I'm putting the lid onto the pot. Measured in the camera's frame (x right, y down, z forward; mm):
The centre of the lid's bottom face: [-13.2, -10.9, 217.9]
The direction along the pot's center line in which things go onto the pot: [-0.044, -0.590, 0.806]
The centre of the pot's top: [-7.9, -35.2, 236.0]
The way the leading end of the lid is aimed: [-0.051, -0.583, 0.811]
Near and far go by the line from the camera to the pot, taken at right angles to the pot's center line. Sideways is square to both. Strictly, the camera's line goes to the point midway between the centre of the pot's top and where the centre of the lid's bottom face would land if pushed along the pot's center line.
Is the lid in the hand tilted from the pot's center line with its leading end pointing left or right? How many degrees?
0°
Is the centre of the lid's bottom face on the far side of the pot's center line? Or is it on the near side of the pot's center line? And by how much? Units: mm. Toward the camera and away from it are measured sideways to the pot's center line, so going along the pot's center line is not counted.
Far side, 9 mm
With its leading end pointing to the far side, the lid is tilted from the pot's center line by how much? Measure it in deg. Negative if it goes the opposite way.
0
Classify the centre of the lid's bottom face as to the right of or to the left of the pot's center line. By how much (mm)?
Left, 6 mm
